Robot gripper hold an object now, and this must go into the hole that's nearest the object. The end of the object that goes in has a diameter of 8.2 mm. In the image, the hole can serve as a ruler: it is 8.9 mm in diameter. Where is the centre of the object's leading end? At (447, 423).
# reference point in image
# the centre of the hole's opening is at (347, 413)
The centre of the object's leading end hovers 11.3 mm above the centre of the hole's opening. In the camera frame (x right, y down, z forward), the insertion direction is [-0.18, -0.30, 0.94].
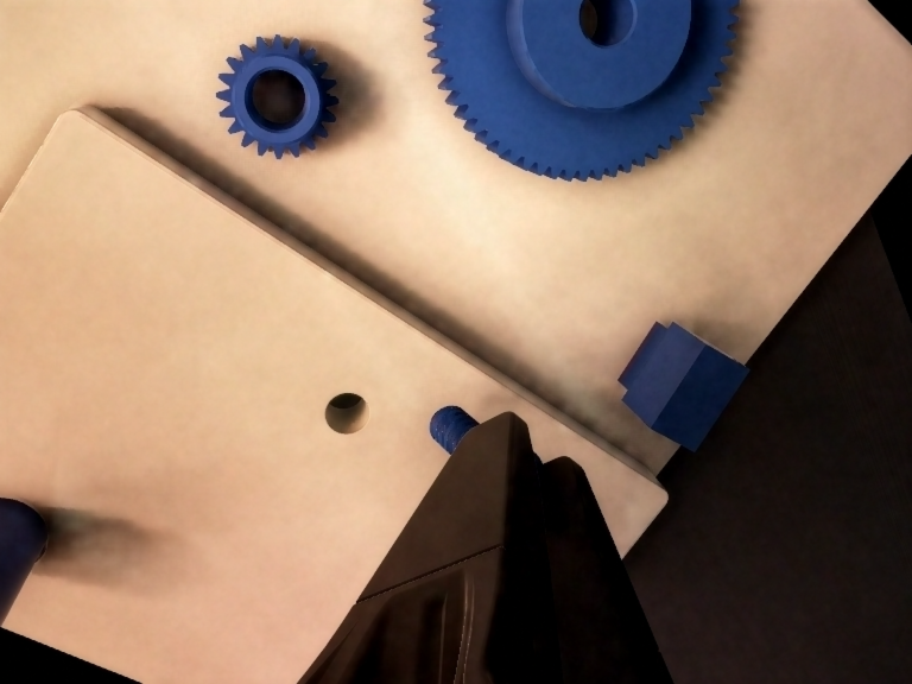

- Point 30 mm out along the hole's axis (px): (357, 479)
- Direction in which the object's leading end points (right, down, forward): [-0.41, -0.28, 0.87]
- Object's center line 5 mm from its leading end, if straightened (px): (451, 433)
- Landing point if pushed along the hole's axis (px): (438, 402)
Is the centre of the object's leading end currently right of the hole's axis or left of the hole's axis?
Right
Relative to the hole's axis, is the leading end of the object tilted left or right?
Left
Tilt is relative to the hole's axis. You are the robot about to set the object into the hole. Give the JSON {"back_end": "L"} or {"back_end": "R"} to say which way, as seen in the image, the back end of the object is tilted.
{"back_end": "R"}
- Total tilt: 14°
